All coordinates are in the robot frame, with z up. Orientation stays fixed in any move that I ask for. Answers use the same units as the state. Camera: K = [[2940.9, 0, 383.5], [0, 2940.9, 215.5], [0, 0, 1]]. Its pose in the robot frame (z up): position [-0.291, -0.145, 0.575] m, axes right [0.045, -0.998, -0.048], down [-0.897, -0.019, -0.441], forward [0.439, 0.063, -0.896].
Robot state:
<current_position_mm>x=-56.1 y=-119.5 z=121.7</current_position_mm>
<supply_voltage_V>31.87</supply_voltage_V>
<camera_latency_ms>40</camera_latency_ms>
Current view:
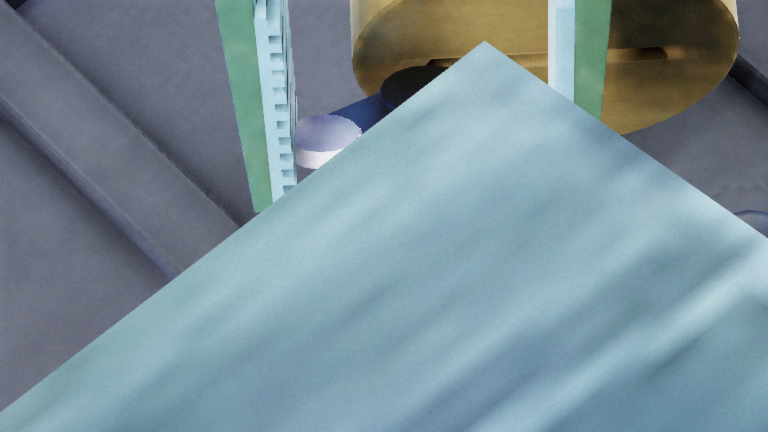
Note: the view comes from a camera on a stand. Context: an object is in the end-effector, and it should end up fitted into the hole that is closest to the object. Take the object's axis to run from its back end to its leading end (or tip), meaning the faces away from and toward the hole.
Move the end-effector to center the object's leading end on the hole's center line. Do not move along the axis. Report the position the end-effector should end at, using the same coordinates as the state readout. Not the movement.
x=-54.4 y=-140.4 z=117.2
